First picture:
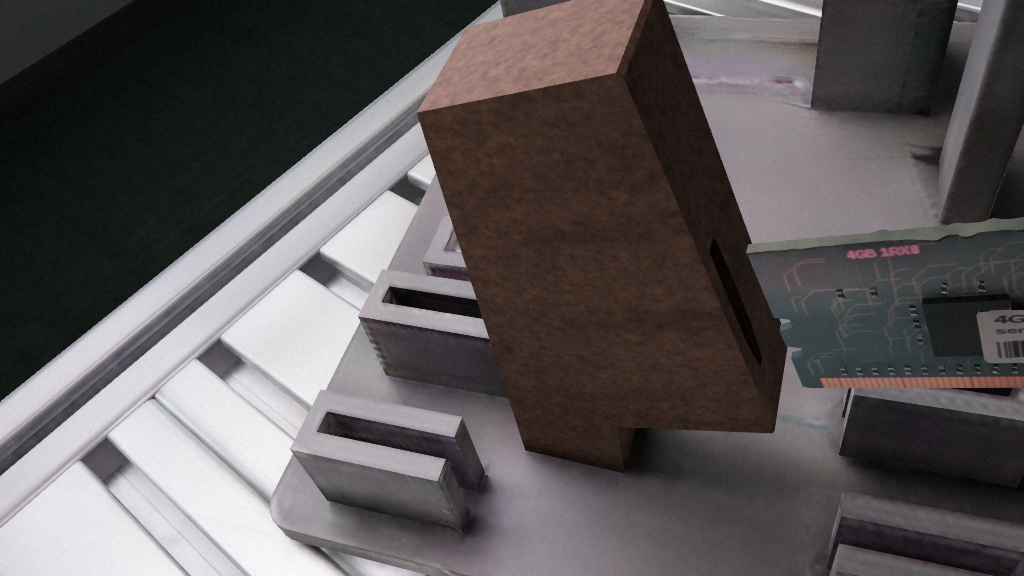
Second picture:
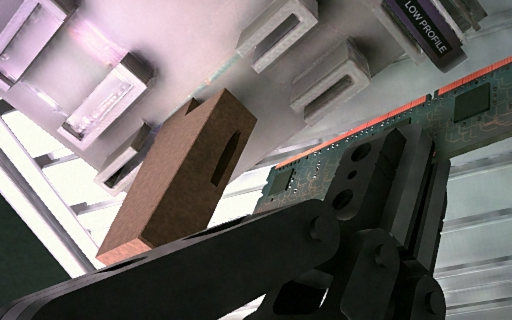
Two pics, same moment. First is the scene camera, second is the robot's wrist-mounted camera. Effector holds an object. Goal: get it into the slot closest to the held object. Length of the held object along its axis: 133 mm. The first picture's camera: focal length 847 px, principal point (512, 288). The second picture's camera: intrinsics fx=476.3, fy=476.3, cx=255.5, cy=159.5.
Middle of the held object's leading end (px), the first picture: (777, 321)
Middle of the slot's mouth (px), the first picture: (738, 306)
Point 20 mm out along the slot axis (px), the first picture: (864, 302)
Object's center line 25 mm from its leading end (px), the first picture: (980, 312)
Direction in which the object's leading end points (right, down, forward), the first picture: [-0.84, 0.07, 0.54]
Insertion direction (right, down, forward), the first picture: [-0.85, 0.05, 0.53]
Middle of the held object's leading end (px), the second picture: (260, 196)
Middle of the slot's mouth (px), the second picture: (226, 155)
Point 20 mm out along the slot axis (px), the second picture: (259, 137)
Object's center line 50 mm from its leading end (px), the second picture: (365, 152)
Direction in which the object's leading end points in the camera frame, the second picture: [-0.65, 0.33, 0.68]
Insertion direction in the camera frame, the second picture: [-0.67, 0.34, 0.66]
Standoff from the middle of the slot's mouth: 1.18 cm
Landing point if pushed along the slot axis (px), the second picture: (241, 204)
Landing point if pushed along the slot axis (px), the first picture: (696, 324)
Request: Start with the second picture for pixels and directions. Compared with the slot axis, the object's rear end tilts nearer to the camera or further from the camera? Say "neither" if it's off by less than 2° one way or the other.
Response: neither
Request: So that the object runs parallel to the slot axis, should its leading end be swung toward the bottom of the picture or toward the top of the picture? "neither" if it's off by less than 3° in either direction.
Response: neither
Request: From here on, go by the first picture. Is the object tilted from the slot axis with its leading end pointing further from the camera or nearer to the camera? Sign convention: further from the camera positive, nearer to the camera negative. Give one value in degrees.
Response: 1.1
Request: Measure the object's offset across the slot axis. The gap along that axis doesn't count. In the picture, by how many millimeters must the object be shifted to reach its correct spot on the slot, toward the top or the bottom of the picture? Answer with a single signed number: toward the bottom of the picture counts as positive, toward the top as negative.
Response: -2.5 mm
